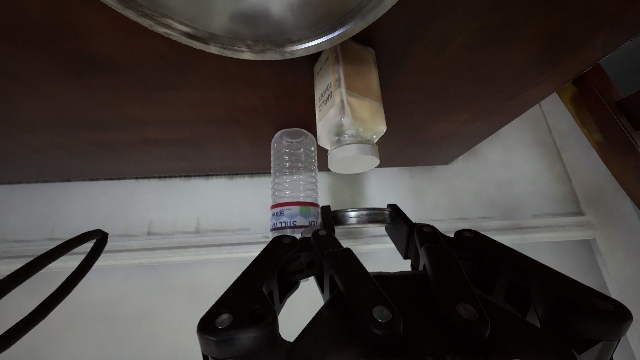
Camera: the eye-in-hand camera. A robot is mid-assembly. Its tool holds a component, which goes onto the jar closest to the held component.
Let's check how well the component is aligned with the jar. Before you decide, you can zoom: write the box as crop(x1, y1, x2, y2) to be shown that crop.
crop(300, 120, 400, 220)
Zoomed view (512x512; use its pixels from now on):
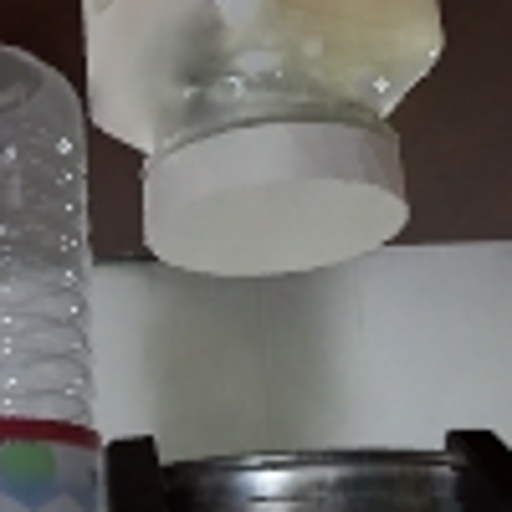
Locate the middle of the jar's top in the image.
[276, 232]
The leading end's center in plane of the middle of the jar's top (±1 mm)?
No
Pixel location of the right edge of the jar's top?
[408, 217]
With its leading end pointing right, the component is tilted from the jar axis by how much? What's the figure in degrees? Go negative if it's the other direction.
+3
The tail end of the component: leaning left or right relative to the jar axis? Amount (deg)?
Left, 3°
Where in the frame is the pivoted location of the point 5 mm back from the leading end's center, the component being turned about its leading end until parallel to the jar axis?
[305, 500]
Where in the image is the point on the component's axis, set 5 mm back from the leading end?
[303, 500]
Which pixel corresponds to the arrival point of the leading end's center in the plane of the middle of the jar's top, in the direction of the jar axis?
[276, 227]
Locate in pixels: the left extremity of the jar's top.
[147, 246]
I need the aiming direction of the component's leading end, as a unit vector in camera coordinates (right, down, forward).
[-0.02, -0.98, 0.22]
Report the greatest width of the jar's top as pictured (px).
261 px
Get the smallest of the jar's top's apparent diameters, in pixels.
92 px
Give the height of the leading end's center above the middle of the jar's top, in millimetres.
35 mm
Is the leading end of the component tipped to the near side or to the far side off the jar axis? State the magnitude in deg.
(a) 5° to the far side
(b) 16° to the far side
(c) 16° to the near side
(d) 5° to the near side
d
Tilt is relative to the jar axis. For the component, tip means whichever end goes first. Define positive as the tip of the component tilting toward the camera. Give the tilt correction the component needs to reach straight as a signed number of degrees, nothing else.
-5
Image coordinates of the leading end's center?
[301, 464]
